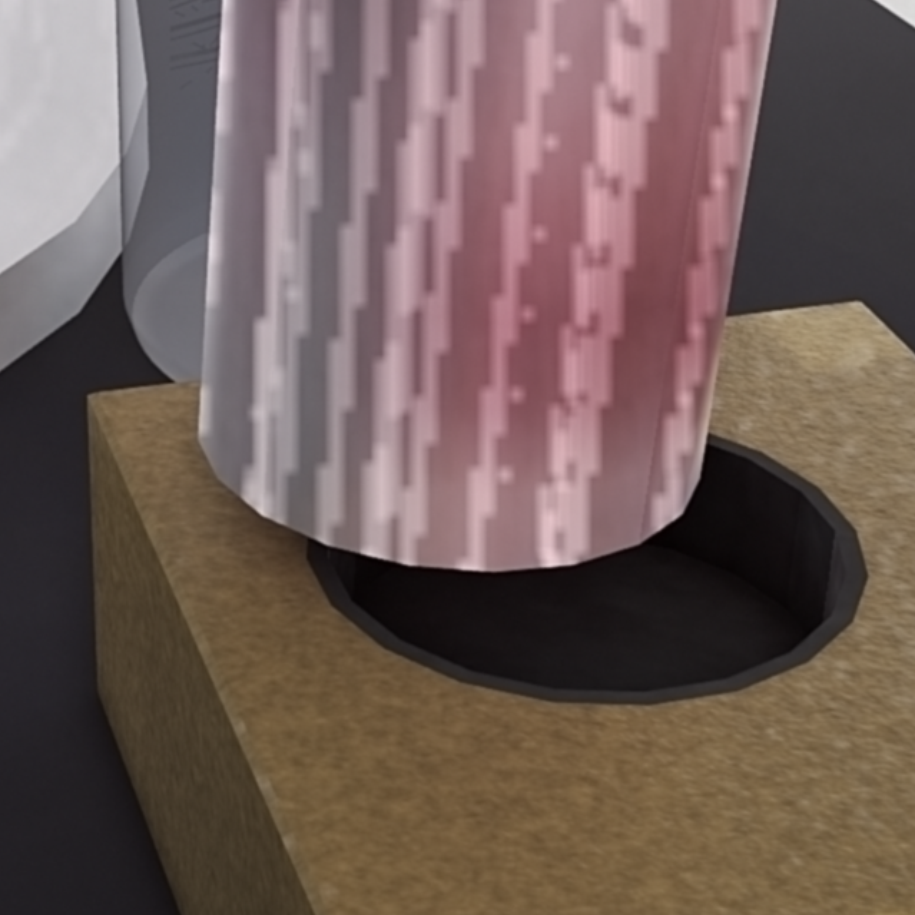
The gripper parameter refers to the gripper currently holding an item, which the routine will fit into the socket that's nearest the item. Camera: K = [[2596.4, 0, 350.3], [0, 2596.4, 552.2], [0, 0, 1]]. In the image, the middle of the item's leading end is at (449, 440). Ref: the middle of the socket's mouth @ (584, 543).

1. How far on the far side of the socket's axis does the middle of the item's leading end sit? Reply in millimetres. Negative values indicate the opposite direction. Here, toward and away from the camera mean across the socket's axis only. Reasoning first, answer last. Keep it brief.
Lower end at (449, 440), socket at (584, 543)
Gap along the axis ≈ 5.4 mm
Pushed straight in, it lands at (446, 498)
Its miss has a component of 36.9 px farther from the camera
Scale that way ≈ 6.36 px/mm
Offset = 36.9 / 6.36 = 5.8 mm
So: 5.8
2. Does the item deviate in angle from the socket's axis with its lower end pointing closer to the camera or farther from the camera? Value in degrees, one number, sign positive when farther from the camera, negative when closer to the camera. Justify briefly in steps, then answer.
If it were straight, the item would be seen about 61° from end-on
It's seen about 62° from end-on
Its rear end leans 62 - 61 = 1° farther from the camera, so its lower end points closer to the camera
So: -1
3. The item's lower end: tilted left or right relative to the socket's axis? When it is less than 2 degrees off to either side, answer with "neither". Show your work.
Lower end at (449, 440)
30 mm back along its center line: (486, 90)
If it were straight, that would be at (465, 92)
The difference has a component of 20.6 px right
At about 13.32 px/mm, that's 20.6 / 13.32 = 1.5 mm
Its rear end leans asin(1.5 / 30) = 3° that way, so its lower end points left
So: Left
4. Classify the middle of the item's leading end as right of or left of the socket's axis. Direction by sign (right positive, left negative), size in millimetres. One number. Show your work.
Lower end at (449, 440), socket at (584, 543)
Gap along the axis ≈ 5.4 mm
Pushed straight in, it lands at (446, 498)
Its miss has a component of 141.2 px left
Scale that way ≈ 12.35 px/mm
Offset = 141.2 / 12.35 = 11.4 mm
So: -11.4
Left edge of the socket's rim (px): (327, 527)
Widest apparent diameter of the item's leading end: 498 px
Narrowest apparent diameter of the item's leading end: 235 px
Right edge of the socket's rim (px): (845, 560)
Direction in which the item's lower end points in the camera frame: [-0.08, 0.86, 0.51]
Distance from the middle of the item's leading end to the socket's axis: 12.8 mm
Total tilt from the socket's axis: 3 degrees
